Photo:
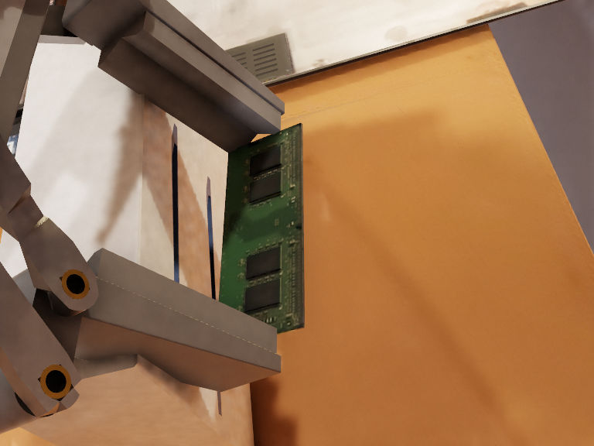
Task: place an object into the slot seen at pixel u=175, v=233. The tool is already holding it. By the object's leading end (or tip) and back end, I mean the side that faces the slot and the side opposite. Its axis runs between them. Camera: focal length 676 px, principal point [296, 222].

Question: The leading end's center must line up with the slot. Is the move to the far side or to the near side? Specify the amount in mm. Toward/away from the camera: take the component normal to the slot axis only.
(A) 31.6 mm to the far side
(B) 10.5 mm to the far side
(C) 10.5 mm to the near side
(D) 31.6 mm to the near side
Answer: C

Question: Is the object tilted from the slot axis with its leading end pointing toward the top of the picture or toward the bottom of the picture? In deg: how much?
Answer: Down, 3.4°

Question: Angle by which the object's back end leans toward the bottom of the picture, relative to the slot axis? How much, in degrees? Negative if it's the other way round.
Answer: -3.4

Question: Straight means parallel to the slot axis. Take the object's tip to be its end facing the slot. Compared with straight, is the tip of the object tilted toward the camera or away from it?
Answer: The tip is tilted 16.1° away from the camera.

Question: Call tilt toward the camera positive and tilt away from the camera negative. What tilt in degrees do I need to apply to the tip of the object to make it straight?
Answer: +16.1°

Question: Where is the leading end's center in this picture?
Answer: [223, 241]

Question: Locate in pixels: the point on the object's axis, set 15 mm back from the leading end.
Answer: [263, 227]

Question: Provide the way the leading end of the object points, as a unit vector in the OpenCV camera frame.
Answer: [-0.86, 0.28, 0.43]

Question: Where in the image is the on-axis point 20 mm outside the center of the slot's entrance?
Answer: [239, 217]

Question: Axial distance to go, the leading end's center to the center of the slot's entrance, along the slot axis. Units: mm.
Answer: 10.6 mm

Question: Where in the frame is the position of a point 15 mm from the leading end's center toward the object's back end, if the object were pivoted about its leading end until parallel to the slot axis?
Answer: [269, 229]

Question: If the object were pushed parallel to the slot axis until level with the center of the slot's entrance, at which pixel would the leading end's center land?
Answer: [191, 249]

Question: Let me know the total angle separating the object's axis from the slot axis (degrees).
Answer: 16.5°
